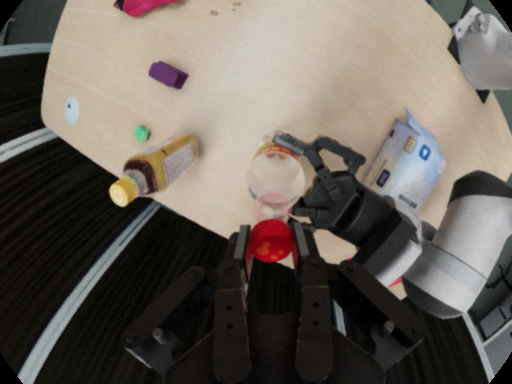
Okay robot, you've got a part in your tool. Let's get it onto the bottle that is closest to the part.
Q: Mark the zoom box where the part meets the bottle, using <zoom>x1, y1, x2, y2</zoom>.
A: <zoom>220, 170, 320, 270</zoom>
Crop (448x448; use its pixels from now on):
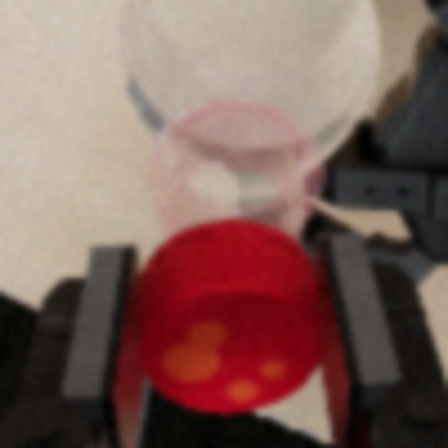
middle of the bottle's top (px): (230, 223)
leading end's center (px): (228, 288)
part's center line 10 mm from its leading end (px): (230, 331)
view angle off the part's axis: 43°
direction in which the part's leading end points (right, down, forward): [0.02, -0.51, 0.86]
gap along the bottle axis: 10.8 mm
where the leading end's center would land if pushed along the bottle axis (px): (231, 249)

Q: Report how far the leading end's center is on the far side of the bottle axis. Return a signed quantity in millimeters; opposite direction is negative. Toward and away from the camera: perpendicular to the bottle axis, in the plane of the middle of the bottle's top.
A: 5.6

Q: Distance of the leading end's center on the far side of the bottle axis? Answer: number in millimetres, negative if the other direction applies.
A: 5.6
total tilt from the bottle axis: 6°
